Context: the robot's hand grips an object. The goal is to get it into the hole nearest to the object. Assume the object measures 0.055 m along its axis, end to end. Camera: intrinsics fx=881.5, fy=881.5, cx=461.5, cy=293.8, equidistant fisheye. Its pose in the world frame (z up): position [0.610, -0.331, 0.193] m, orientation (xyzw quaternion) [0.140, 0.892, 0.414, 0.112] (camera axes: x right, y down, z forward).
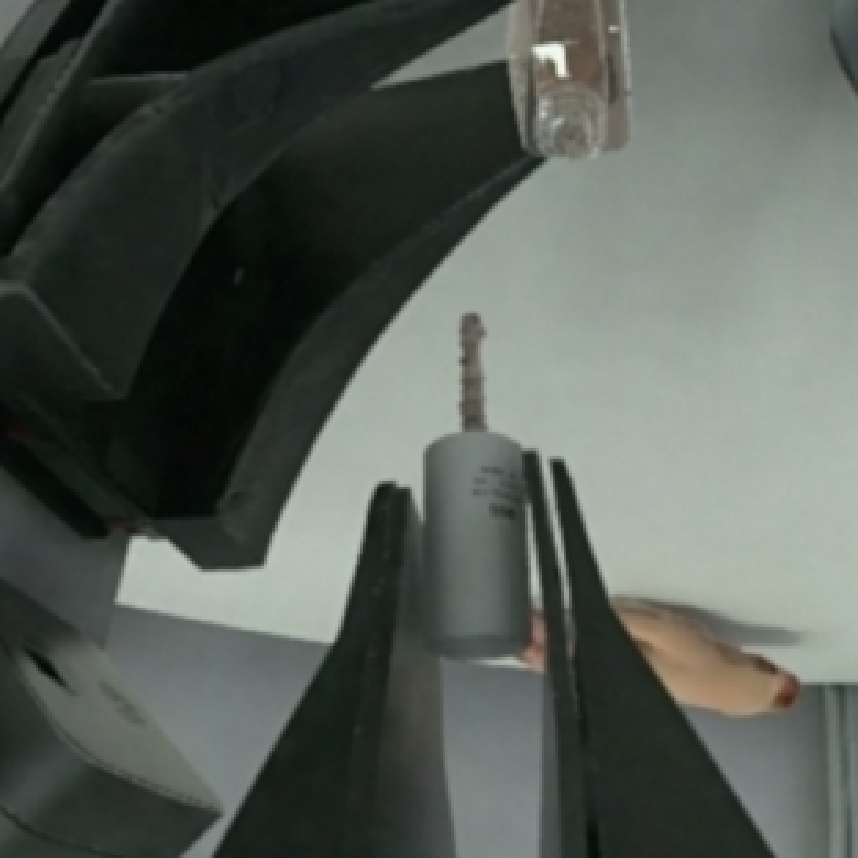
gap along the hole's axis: 21.0 mm
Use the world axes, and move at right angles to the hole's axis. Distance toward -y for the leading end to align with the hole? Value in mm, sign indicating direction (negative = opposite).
13.7
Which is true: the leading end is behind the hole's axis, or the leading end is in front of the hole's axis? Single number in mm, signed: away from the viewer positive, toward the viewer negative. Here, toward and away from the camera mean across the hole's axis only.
19.6
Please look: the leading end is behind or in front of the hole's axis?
behind
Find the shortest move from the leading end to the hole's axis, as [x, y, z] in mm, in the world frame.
[-20.1, -13.7, 0.0]
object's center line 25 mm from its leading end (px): (474, 453)
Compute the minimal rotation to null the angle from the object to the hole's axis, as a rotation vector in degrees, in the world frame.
[3, 5, 0]
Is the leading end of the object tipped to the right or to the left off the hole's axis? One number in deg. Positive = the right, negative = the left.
-5
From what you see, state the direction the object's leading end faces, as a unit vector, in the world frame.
[0.08, -0.05, -1.00]
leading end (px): (471, 315)
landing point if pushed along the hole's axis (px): (480, 221)
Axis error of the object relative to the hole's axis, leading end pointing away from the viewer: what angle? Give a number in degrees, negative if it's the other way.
-1
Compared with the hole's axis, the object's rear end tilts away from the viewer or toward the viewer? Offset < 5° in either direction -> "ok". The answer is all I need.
ok
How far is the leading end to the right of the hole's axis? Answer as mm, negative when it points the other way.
-14.4
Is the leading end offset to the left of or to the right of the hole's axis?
left
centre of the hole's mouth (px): (570, 141)
